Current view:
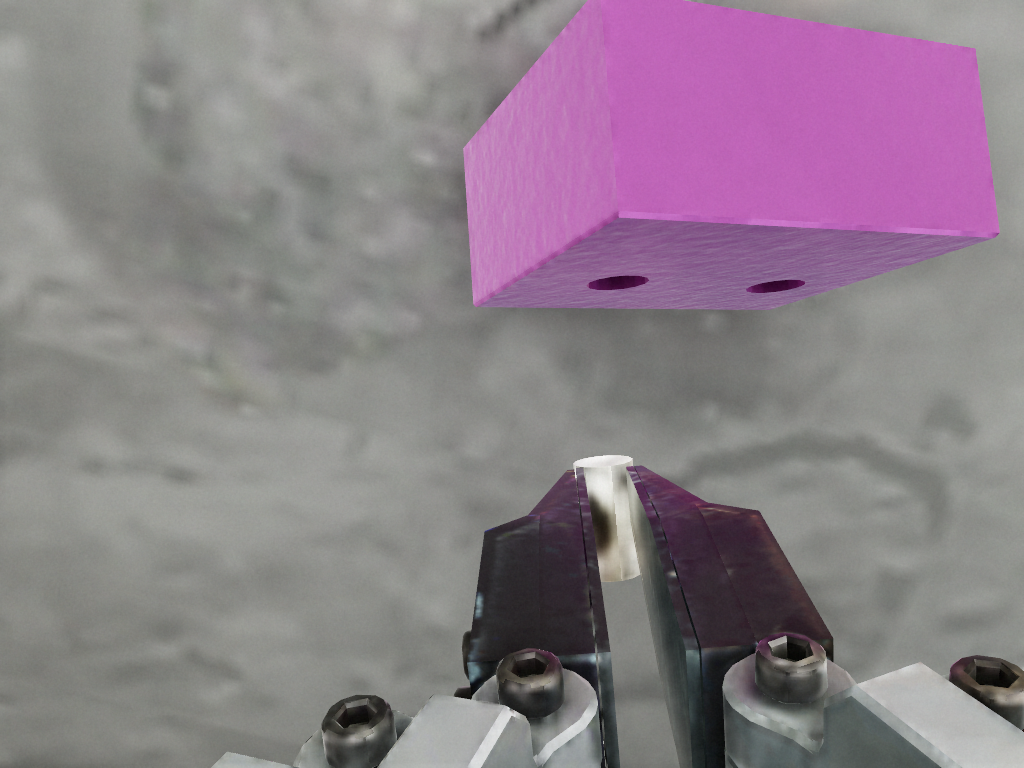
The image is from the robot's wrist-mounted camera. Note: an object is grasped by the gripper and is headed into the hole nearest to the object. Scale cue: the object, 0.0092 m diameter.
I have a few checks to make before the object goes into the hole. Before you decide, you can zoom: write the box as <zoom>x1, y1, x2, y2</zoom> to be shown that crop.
<zoom>410, 160, 870, 620</zoom>
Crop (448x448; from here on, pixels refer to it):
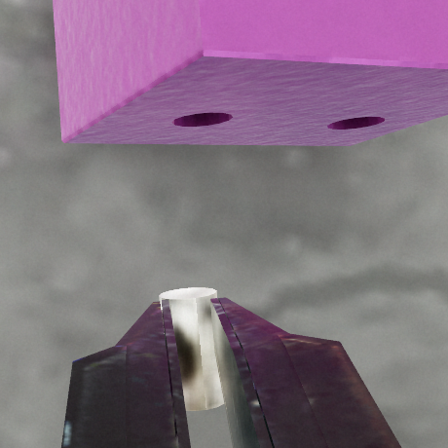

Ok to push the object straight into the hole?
Not yet. Swing the object's rear end 11 degrees nearer to the camera, pivoting on its leading end. Move the object 5 mm to the right and 7 mm further from the camera. Then guide it straight in.

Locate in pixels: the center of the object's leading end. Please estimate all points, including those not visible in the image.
(187, 293)

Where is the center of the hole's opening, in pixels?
(202, 119)

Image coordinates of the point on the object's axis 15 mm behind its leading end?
(196, 385)

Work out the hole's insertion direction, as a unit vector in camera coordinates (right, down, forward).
[-0.07, -0.99, 0.11]

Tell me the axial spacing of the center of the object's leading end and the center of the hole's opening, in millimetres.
29 mm

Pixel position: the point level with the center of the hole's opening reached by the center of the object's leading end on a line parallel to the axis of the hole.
(173, 113)
